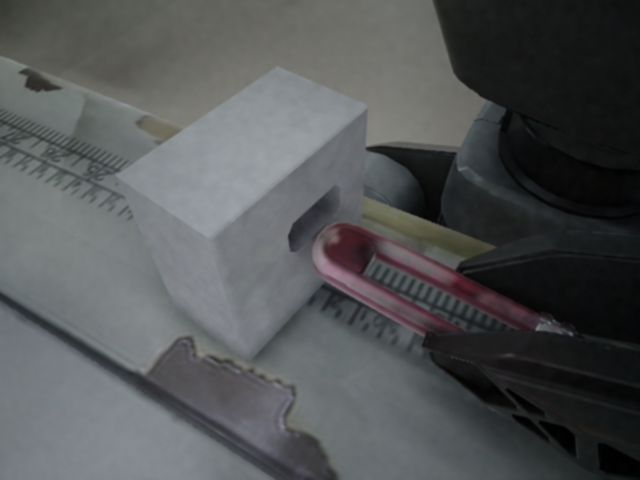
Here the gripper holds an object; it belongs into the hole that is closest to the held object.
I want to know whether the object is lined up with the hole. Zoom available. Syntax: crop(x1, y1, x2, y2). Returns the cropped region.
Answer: crop(170, 100, 500, 430)
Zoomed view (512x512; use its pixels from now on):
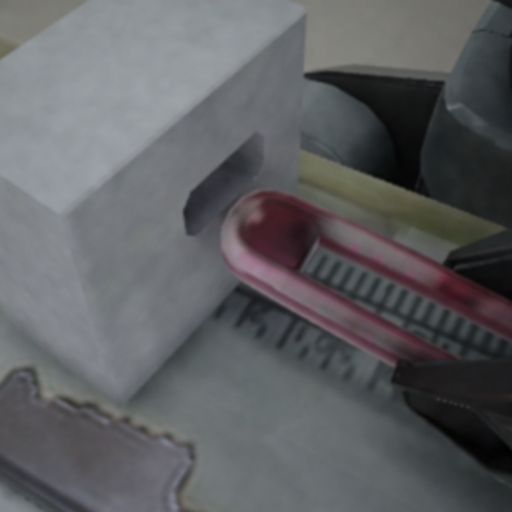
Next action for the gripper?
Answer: Swing the object's tail end 3 deg down in the image and 9 deg toward the camera, pivoting on its leading end. Turn it 7 deg clockwise, as seen from its tail end. Move the object 5 mm up in the image and 4 mm toward the camera. Then guide it straight in.
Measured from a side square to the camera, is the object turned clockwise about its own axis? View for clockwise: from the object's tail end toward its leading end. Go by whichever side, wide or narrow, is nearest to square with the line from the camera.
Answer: yes
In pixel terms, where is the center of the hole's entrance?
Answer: (225, 184)
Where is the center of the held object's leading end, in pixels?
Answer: (230, 216)
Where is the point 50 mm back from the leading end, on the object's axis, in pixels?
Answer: (480, 347)
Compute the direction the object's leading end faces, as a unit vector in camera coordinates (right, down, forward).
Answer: [-0.85, -0.44, 0.28]
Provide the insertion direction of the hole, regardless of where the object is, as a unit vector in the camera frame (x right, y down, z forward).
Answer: [-0.78, -0.46, 0.42]
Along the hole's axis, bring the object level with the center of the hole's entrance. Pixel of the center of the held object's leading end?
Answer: (220, 211)
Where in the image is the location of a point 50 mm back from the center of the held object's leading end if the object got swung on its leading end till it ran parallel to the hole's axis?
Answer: (472, 360)
